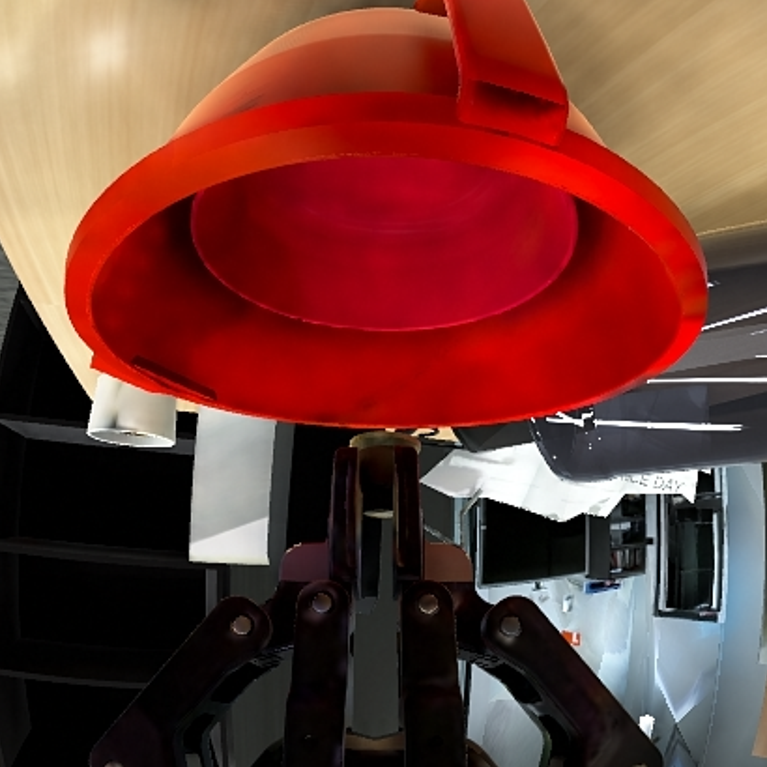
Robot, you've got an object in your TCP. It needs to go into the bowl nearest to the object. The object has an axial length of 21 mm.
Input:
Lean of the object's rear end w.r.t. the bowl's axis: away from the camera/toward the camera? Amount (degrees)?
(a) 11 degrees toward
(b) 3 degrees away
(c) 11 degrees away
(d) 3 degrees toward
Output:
a
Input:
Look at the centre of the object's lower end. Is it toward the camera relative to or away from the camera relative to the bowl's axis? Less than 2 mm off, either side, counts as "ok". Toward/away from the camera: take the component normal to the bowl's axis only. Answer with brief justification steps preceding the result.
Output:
Leading end at (385, 444), bowl at (385, 365)
Gap along the axis ≈ 13.8 mm
Pushed straight in, it lands at (385, 399)
Its miss has a component of 33.9 px away from the camera
Scale that way ≈ 1.11 px/mm
Offset = 33.9 / 1.11 = 30.5 mm
Final answer: away
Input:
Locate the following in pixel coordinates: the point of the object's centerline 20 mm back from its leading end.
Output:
(383, 510)
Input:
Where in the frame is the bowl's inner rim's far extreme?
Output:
(384, 425)
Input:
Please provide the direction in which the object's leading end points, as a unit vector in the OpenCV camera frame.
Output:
[0.03, -0.93, 0.37]
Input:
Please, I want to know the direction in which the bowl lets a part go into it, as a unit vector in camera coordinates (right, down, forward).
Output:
[0.02, -0.98, 0.19]
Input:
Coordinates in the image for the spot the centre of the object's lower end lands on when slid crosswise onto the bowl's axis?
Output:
(384, 421)
